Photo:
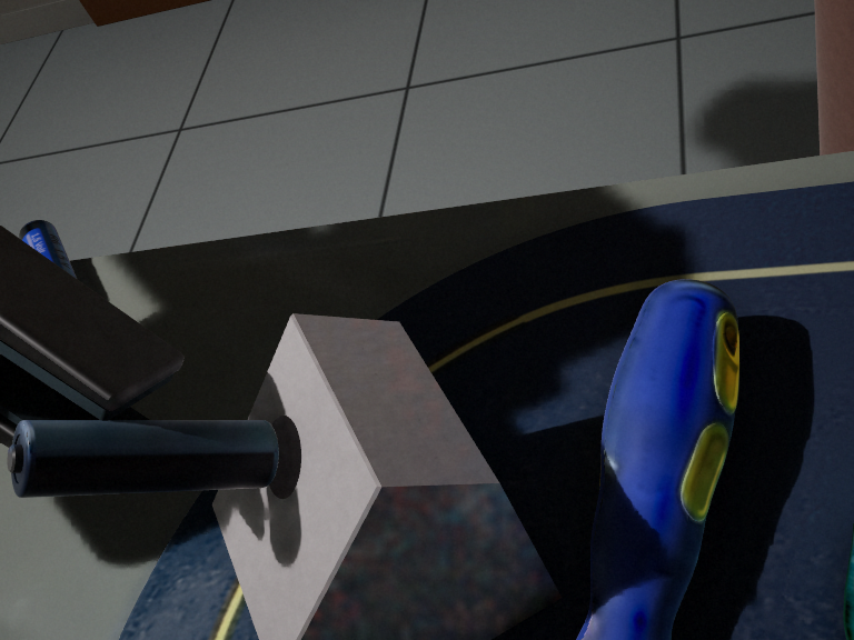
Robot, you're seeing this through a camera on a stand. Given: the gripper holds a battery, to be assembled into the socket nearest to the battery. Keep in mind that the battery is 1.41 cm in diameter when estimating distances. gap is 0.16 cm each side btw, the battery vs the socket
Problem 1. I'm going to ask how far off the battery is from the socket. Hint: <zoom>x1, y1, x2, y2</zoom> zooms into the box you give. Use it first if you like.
<zoom>0, 270, 370, 640</zoom>
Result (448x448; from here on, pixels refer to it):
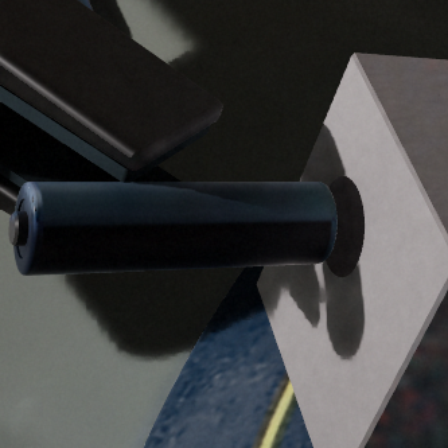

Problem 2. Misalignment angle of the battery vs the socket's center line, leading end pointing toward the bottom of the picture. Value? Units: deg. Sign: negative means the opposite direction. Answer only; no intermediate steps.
-1

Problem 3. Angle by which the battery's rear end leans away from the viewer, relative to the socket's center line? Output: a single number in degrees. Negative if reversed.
0

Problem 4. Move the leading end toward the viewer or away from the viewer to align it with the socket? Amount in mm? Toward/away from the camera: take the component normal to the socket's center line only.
2.1 mm toward

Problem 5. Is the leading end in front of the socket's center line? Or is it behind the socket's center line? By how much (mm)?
2.1 mm behind
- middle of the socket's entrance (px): (341, 226)
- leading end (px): (321, 222)
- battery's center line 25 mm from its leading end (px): (179, 225)
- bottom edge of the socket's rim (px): (341, 277)
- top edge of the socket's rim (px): (342, 176)
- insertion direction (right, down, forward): [0.83, 0.07, 0.56]
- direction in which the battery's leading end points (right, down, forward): [0.82, 0.06, 0.56]
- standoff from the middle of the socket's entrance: 2.8 mm
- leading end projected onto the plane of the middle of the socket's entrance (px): (336, 222)
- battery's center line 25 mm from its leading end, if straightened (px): (179, 223)
